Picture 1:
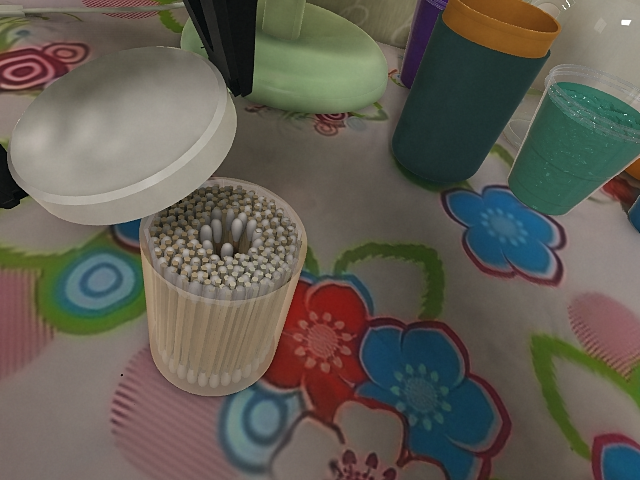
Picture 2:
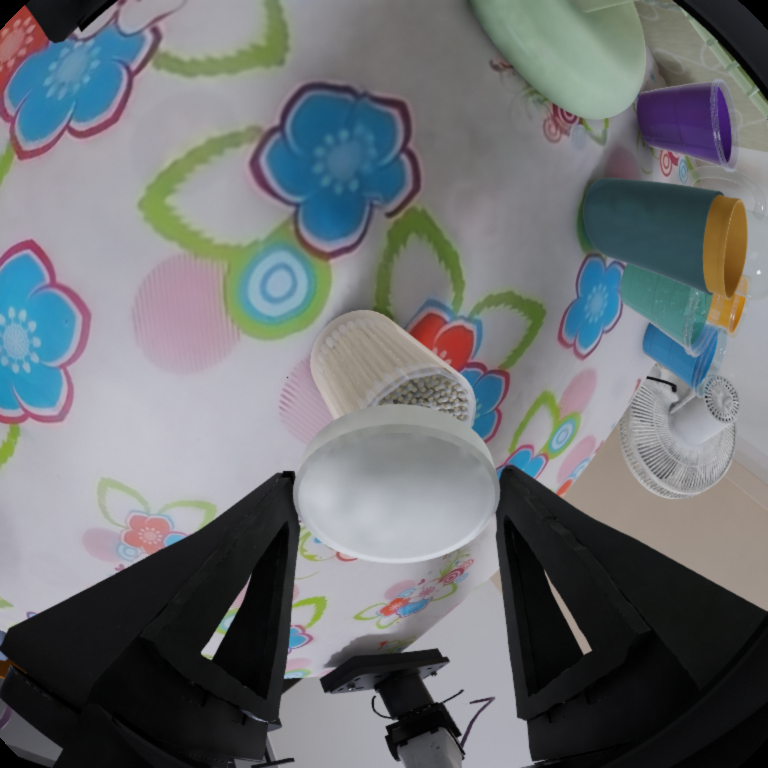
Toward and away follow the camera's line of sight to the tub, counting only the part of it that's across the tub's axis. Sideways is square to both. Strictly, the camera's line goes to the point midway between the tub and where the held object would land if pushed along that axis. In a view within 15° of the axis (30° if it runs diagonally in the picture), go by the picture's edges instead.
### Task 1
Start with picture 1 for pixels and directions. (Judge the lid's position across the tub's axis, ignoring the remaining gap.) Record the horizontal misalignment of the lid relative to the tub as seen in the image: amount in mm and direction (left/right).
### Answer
26.0 mm left
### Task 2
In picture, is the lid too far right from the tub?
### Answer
No
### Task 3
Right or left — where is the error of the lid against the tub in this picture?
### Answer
Left
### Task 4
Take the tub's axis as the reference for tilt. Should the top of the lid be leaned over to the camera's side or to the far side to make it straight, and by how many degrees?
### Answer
To the far side, 8 degrees.
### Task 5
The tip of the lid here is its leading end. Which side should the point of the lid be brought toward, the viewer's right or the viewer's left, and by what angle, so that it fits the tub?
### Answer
The viewer's left, 22°
